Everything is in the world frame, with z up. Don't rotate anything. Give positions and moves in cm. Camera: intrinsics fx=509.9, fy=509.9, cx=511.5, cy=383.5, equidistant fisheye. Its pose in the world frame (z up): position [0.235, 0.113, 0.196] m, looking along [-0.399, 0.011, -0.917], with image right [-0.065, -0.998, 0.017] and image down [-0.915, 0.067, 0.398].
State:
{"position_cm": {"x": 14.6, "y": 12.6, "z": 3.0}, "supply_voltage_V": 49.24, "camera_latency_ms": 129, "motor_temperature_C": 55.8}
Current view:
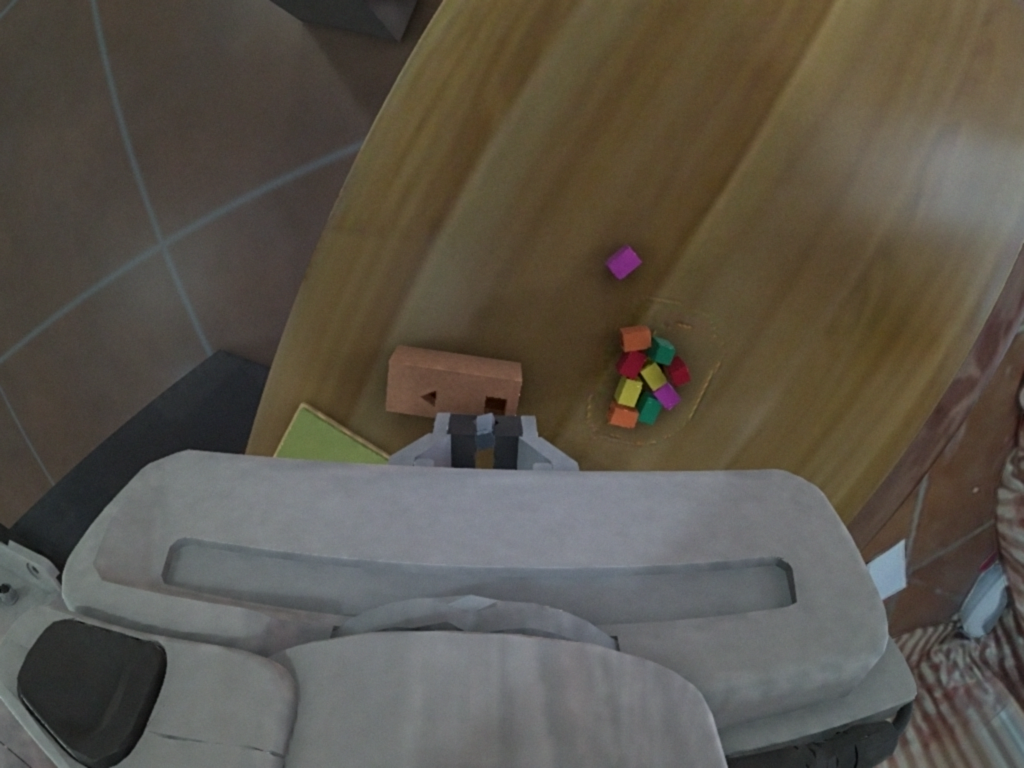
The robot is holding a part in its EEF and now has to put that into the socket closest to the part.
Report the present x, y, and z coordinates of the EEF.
{"x": 14.6, "y": 12.6, "z": 3.0}
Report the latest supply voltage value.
49.24 V
